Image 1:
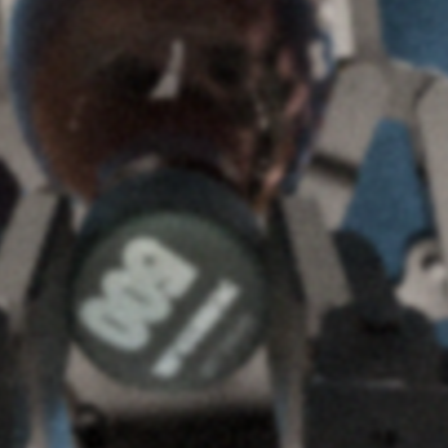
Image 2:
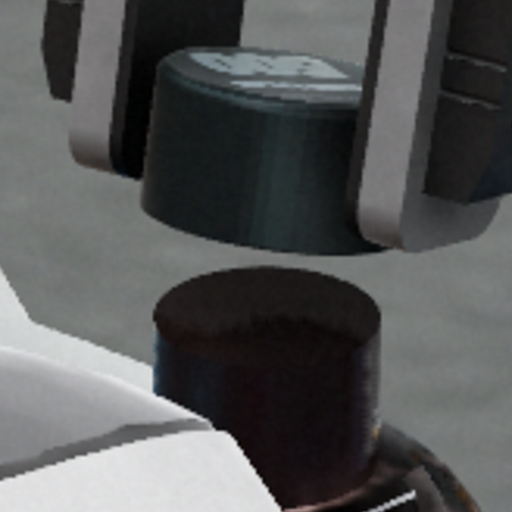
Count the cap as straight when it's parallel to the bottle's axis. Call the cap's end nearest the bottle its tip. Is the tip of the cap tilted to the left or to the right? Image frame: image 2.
The tip is tilted to the left.

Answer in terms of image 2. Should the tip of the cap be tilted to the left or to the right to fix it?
The tip should be tilted to the right.

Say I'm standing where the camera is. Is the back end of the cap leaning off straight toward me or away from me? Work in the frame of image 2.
Away
